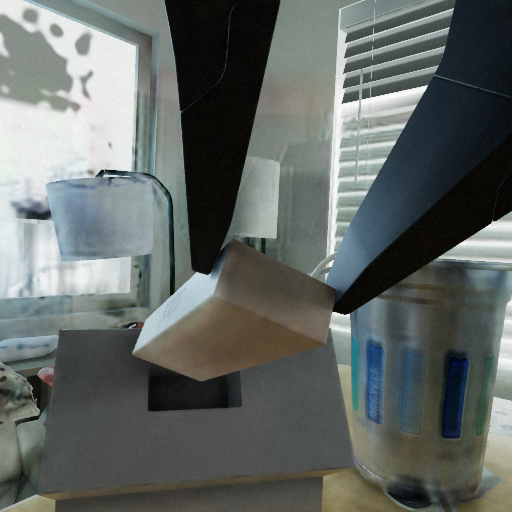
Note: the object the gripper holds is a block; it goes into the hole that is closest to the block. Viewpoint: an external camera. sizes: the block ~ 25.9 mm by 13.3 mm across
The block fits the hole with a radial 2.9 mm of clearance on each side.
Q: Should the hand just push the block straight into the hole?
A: Not yet. Swing the block's tail end 15 deg to the left and 6 deg further from the camera, pivoting on its leading end. Roll it 19 deg anticlockwise, as seen from its tail end. Shift the block 10 mm to the right and 7 mm nearer to the camera. Then guide it straight in.
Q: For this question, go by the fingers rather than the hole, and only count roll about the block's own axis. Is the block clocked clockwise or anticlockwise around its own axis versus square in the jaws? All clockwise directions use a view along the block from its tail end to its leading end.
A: clockwise
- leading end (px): (174, 350)
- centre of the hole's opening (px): (195, 380)
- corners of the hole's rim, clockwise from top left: (149, 354), (238, 353), (242, 407), (147, 411)
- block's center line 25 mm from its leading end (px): (197, 337)
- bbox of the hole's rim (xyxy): [147, 353, 242, 411]
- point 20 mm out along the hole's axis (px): (202, 363)
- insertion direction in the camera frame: [-0.22, 0.50, 0.84]
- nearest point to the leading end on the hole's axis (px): (196, 377)
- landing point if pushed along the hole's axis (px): (173, 354)
